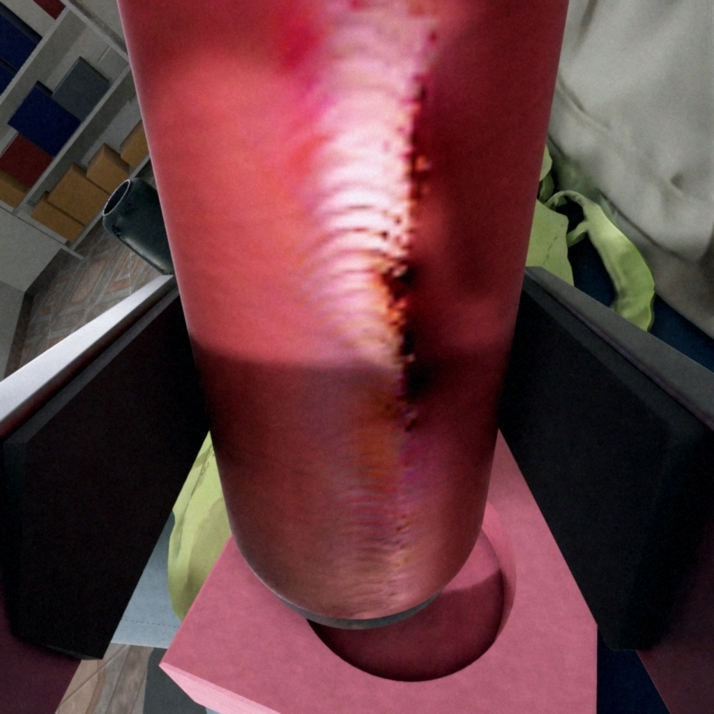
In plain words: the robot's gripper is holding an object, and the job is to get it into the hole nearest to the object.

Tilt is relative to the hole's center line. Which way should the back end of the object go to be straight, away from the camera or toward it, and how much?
Toward the camera, 5 degrees.
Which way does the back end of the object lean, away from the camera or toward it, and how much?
Away from the camera, 5 degrees.
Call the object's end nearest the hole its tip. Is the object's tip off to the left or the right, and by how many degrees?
The right, 2°
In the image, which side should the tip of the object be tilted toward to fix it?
Left
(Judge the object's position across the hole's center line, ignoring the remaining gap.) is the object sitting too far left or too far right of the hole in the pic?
too far left
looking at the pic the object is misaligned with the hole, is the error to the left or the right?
to the left
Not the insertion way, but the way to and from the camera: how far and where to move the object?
1.2 mm closer to the camera
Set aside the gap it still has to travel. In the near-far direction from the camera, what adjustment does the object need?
Move it nearer the camera.
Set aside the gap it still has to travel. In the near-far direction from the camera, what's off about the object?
It's too far from the camera.
